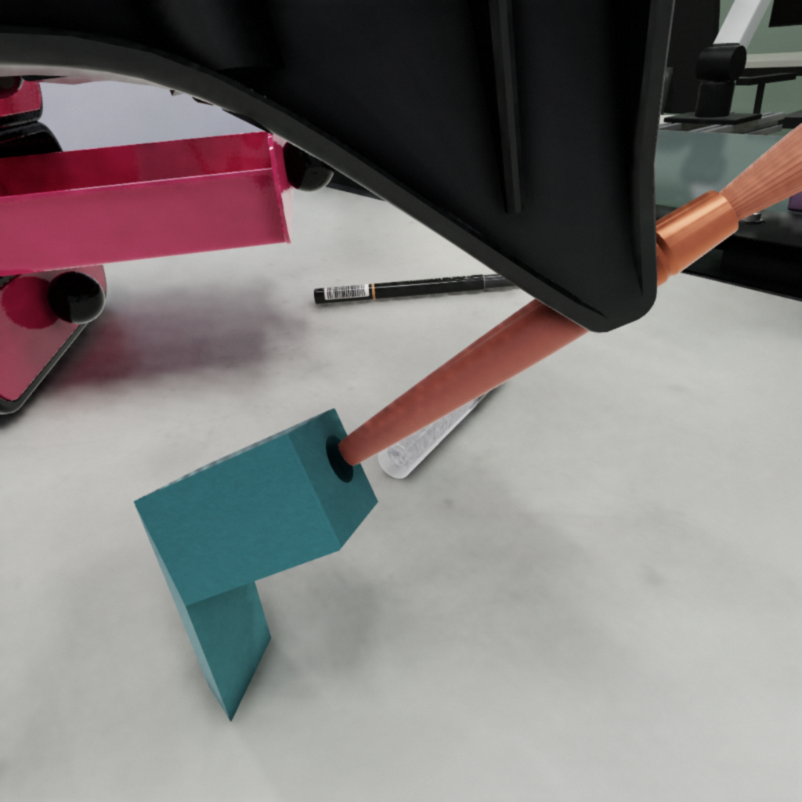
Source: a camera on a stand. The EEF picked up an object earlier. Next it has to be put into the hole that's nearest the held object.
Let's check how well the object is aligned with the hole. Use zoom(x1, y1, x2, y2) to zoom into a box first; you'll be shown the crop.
zoom(300, 370, 480, 550)
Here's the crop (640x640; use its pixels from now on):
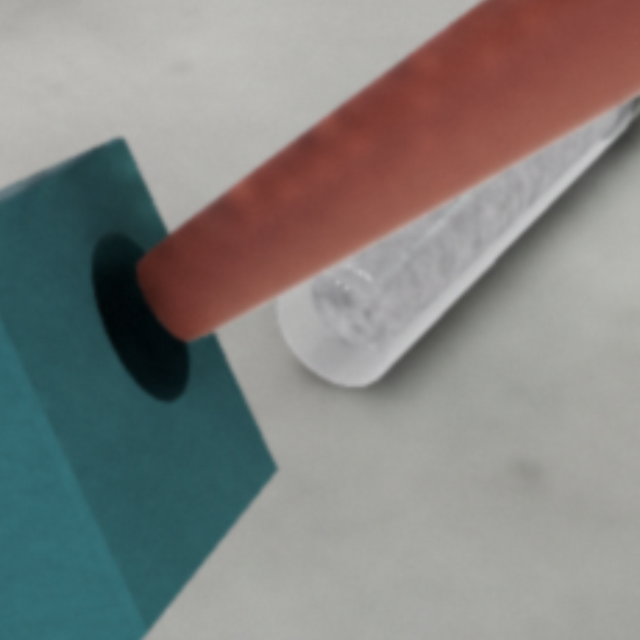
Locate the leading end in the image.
(153, 308)
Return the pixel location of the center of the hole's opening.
(141, 316)
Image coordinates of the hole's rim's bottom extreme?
(176, 400)
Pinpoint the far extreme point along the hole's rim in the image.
(175, 302)
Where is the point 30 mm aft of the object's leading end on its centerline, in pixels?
(549, 52)
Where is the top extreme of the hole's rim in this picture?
(107, 232)
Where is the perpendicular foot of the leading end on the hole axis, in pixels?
(152, 311)
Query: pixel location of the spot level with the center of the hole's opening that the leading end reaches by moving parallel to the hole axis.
(142, 313)
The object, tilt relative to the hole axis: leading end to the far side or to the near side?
near side
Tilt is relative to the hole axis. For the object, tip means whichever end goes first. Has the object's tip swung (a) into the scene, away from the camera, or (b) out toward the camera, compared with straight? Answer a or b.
b
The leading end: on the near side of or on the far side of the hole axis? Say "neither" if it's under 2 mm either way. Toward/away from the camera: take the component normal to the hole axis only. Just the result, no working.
neither
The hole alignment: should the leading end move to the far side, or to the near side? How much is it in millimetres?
near side, 0.3 mm
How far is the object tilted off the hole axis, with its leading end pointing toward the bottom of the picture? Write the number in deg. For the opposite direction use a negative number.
10
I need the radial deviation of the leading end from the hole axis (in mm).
0.3 mm
